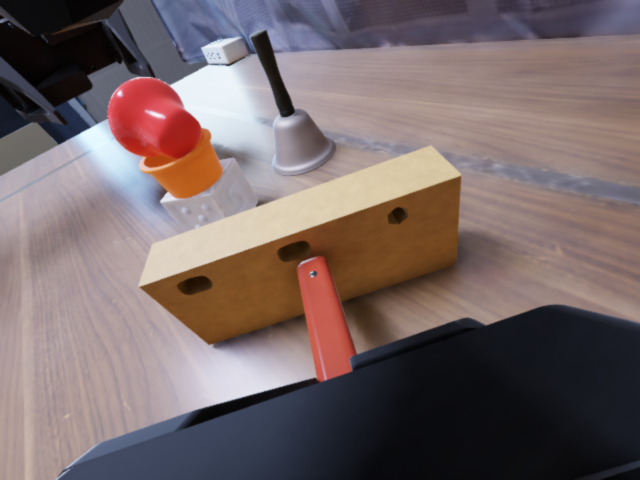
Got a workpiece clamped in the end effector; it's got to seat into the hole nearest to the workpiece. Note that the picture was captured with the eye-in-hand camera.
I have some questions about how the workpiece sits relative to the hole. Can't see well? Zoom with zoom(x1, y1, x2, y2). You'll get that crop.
zoom(220, 190, 410, 380)
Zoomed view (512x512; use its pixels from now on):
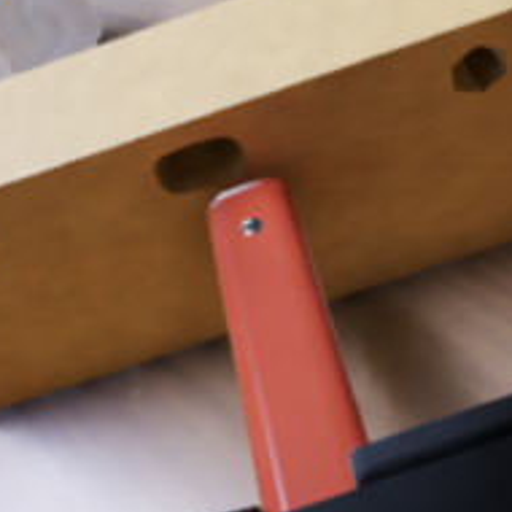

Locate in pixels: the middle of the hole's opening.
[200, 165]

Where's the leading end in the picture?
[247, 196]

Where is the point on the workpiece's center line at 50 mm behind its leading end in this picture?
[301, 414]

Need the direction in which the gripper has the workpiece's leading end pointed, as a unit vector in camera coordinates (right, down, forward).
[-0.19, -0.61, 0.77]

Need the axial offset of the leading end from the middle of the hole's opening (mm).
3 mm

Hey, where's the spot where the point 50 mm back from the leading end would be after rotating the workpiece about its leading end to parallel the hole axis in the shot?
[299, 426]

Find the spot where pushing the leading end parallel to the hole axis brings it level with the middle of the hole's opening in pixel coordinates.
[245, 186]

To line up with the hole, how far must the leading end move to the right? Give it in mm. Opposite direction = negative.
-8

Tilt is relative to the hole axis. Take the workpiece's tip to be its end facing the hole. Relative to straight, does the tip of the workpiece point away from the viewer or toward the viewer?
away

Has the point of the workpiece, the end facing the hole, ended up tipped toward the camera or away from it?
Away from it

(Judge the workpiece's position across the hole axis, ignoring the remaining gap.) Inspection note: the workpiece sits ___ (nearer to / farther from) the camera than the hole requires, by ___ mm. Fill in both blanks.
Farther from, 8 mm

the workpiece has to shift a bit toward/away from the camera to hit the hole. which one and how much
toward, 8 mm

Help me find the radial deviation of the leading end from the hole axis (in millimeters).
12 mm
